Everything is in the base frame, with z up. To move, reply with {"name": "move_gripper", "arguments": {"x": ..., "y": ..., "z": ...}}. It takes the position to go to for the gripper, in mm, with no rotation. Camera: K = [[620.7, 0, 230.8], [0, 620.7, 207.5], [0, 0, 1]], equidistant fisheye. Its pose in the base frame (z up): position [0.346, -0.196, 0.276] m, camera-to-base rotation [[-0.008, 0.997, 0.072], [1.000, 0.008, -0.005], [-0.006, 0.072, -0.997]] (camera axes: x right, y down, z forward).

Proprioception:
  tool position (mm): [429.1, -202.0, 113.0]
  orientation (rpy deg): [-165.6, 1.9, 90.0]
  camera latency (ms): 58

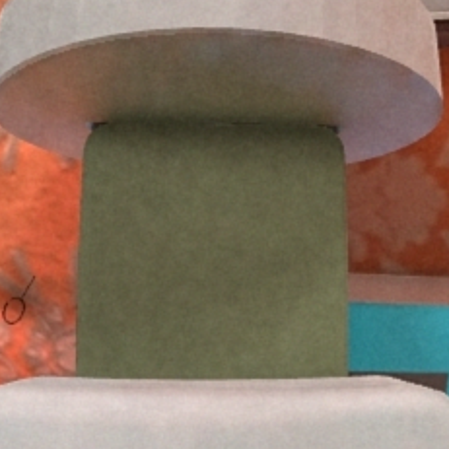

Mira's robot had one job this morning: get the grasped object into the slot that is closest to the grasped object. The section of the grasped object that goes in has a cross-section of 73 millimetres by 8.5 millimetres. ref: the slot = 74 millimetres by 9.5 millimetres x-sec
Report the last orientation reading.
[-165.6, 1.9, 90.0]
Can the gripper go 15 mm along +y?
{"name": "move_gripper", "arguments": {"x": 429.1, "y": -187.0, "z": 113.0}}
